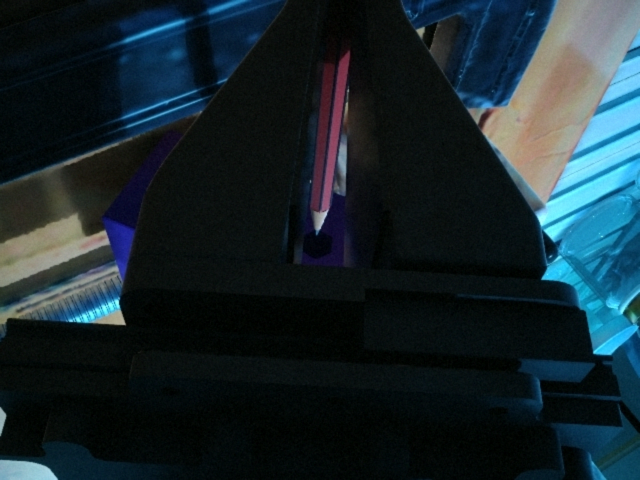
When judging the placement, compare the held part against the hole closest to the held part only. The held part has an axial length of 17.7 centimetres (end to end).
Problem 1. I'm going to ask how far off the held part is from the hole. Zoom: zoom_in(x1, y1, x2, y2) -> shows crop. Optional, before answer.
zoom_in(260, 160, 370, 270)
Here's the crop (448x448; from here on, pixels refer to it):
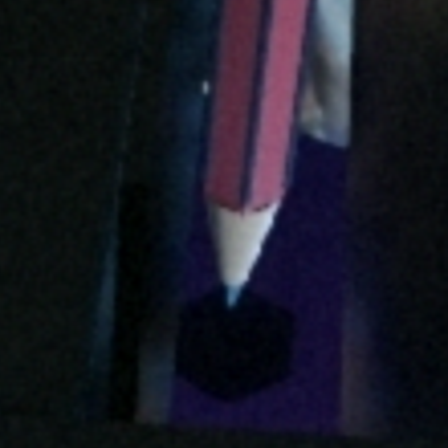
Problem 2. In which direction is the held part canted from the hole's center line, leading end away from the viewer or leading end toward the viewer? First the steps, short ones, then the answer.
If it were straight, the held part would be seen about 34° from end-on
It's seen about 28° from end-on
Its tail end leans 34 - 28 = 6° toward the viewer, so its leading end points away from the viewer
Final answer: Away
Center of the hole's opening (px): (232, 342)
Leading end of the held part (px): (229, 303)
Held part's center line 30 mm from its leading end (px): (252, 104)
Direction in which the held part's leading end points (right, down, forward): [-0.06, 0.45, 0.89]
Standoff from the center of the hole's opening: 6.6 mm
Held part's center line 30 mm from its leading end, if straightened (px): (251, 62)
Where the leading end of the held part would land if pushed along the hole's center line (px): (225, 350)
